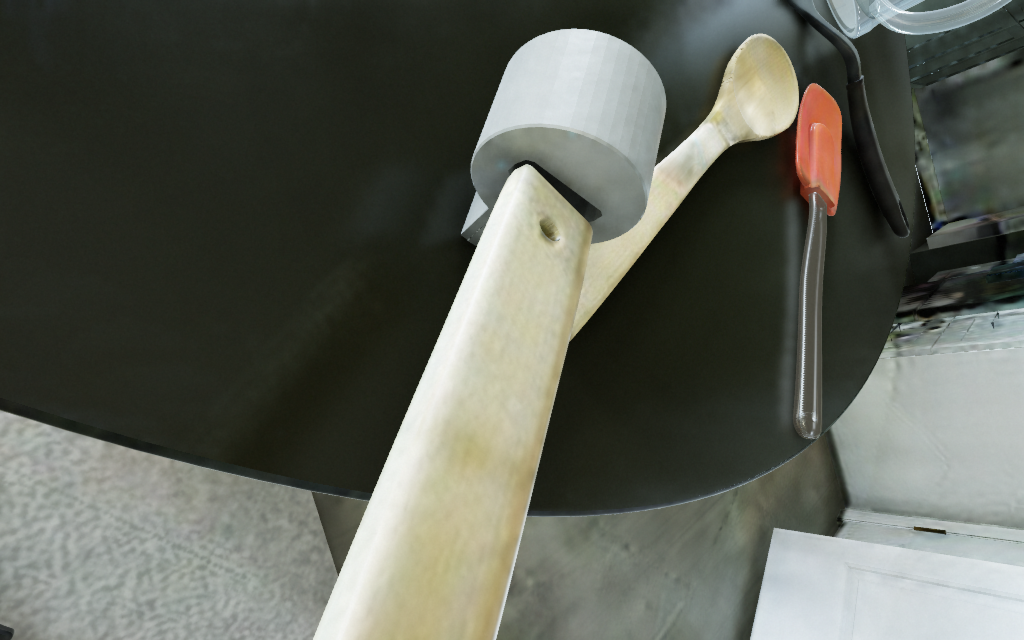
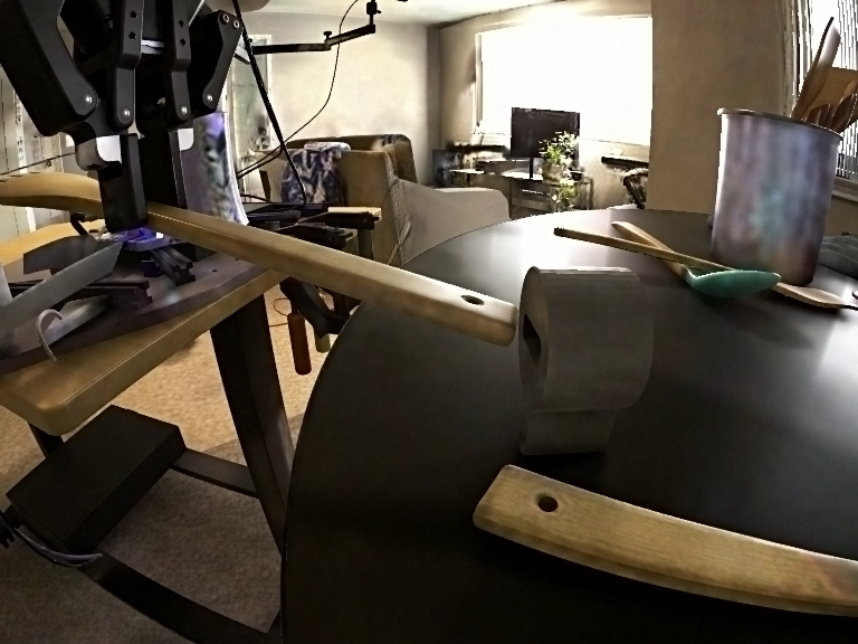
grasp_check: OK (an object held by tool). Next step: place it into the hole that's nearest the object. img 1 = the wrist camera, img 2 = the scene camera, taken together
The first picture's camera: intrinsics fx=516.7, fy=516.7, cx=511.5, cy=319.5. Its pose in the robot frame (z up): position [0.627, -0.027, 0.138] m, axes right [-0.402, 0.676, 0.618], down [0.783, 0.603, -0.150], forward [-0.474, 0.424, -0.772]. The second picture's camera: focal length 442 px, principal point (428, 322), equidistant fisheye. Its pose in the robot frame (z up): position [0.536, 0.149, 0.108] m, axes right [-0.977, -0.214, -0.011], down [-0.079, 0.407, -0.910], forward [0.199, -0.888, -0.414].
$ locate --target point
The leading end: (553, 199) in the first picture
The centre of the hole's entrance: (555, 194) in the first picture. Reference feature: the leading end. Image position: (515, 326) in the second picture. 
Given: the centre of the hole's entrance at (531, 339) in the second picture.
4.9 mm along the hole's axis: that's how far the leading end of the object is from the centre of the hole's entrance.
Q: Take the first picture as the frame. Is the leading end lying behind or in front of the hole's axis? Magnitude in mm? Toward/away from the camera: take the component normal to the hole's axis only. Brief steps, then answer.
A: The first picture: leading end at (553, 199), hole at (555, 194)
The second picture: leading end at (515, 326), hole at (531, 339)
Let g be the gap along the axis, d the offset away from the first picture's camera, and s the offset to the right in the first picture
s ≈ -0.2 mm
In the first picture it looks 1.5 mm out along the axis: 0.8 g + 0.6 d = 1.5
In the second picture it looks -4.0 mm across the axis (down is positive): 0.99 d - 0.13 s = -4.0
Solving: g = 4.9 mm, d = -4.1 mm
=> In front, 4.1 mm
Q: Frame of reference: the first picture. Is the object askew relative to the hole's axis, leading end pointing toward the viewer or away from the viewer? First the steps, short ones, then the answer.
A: If it were straight, the object would be seen about 54° from end-on
It's seen about 36° from end-on
Its tail end leans 54 - 36 = 18° toward the viewer, so its leading end points away from the viewer
=> Away
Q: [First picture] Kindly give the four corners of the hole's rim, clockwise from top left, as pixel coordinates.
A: (504, 172), (526, 155), (606, 215), (581, 226)
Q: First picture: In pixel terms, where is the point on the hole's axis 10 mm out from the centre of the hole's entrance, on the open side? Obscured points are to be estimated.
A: (546, 224)
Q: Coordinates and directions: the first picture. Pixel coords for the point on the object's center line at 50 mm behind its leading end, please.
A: (500, 348)
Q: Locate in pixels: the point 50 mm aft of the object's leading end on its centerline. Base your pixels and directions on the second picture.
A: (371, 283)
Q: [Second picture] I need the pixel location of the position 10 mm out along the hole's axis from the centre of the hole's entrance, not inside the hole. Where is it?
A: (500, 339)
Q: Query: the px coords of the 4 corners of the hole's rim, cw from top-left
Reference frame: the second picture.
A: (524, 309), (541, 341), (538, 372), (522, 336)
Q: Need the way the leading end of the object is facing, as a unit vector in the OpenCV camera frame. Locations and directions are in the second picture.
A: [0.95, 0.29, -0.11]
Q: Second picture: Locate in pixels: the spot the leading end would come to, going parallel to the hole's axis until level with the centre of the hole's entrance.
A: (530, 326)
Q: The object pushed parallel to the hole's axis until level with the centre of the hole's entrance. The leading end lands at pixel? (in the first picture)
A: (557, 184)
